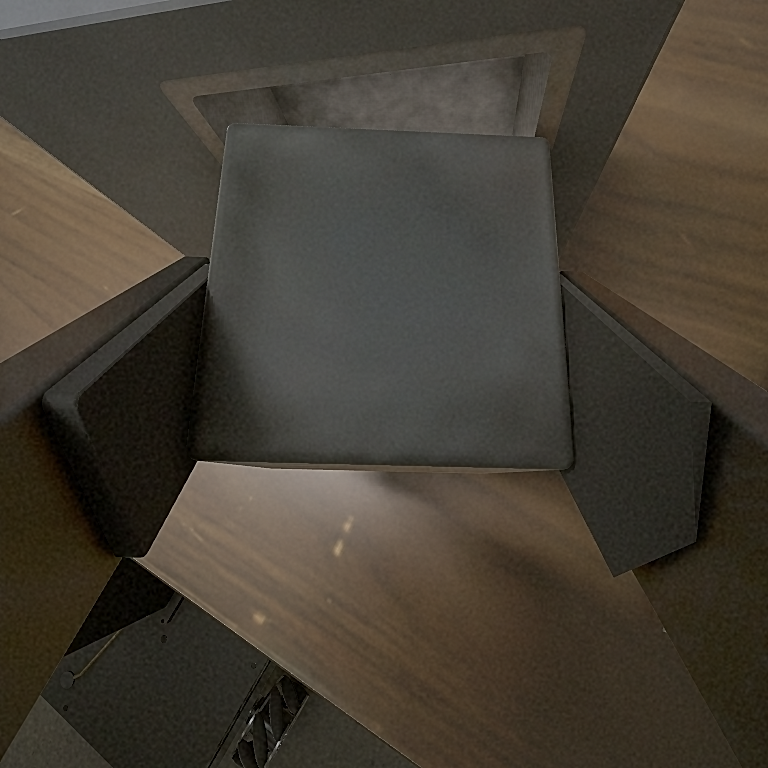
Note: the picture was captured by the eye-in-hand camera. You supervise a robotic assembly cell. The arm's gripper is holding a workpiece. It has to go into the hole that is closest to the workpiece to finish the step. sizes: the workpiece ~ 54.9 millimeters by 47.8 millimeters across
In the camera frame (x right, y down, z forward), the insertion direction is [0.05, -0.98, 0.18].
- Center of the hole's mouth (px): (384, 182)
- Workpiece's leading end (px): (385, 214)
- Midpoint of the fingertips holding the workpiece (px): (383, 329)
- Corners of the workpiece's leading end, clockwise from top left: (225, 117), (551, 133), (479, 270), (283, 263)
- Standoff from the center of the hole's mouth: 2.9 mm
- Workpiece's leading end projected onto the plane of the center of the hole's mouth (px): (385, 202)
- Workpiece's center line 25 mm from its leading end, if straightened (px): (379, 320)
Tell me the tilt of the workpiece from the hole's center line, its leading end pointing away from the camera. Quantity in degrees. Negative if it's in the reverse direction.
2.5
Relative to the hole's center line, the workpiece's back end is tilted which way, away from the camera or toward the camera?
Toward
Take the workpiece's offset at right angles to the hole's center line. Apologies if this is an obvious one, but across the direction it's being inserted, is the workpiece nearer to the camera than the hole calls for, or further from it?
further
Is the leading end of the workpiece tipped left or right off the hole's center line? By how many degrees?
1.2° left
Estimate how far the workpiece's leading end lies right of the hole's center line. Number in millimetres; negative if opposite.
0.4
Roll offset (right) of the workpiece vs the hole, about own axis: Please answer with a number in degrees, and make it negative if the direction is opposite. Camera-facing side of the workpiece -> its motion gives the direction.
12.0
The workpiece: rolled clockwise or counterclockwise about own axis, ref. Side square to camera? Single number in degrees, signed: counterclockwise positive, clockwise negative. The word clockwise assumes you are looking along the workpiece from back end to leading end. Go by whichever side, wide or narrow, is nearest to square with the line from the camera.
-1.2
